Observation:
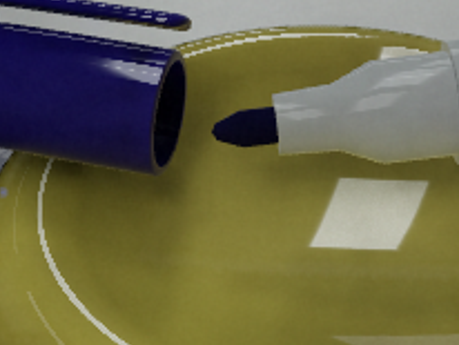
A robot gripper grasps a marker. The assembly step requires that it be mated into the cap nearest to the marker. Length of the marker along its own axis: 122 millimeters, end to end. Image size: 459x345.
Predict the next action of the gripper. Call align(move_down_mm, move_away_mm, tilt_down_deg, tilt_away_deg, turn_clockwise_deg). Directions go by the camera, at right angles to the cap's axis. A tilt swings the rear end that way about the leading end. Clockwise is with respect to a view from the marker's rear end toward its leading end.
align(-1.4, 8.4, 17, -13, 0)
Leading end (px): [211, 132]
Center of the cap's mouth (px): [169, 113]
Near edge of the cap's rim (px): [156, 111]
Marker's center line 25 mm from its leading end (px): [422, 106]
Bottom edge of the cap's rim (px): [160, 167]
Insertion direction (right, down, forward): [-0.99, -0.17, 0.02]
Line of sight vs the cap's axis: 76 degrees
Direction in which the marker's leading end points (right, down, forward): [-0.97, 0.13, -0.19]
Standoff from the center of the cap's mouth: 7.2 mm
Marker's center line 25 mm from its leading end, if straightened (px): [422, 168]
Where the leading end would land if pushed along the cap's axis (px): [150, 122]
